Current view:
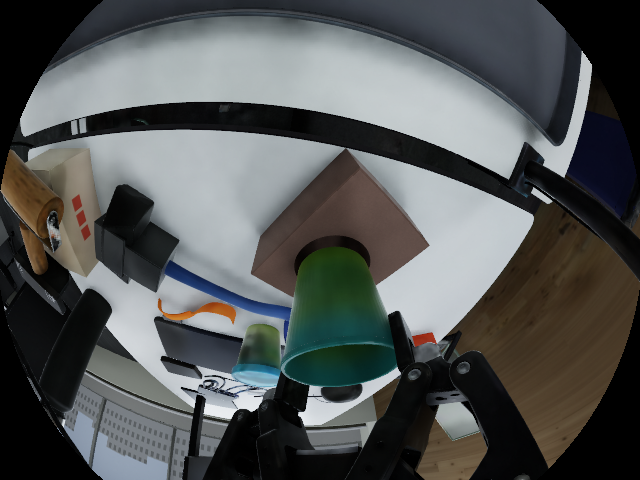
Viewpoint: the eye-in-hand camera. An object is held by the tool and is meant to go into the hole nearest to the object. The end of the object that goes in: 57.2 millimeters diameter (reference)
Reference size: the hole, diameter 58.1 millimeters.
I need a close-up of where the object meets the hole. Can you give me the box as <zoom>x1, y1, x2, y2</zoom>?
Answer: <zoom>220, 180, 420, 380</zoom>
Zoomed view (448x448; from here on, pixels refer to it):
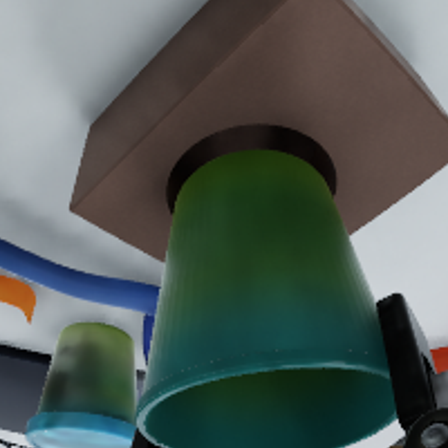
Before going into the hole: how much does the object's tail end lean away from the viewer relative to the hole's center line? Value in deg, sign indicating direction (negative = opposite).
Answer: -0.7
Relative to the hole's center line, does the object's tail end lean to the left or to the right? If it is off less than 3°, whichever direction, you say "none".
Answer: none
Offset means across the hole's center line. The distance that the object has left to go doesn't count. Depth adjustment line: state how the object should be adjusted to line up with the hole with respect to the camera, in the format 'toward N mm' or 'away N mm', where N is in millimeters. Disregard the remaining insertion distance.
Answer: toward 2.8 mm
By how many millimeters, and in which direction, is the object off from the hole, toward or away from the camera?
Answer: 2.8 mm away from the camera
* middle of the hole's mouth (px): (252, 194)
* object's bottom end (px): (253, 207)
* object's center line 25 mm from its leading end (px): (259, 264)
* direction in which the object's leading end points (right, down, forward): [-0.04, -0.58, 0.81]
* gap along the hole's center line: 3.2 mm
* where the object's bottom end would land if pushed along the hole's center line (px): (252, 200)
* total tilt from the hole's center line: 1.4°
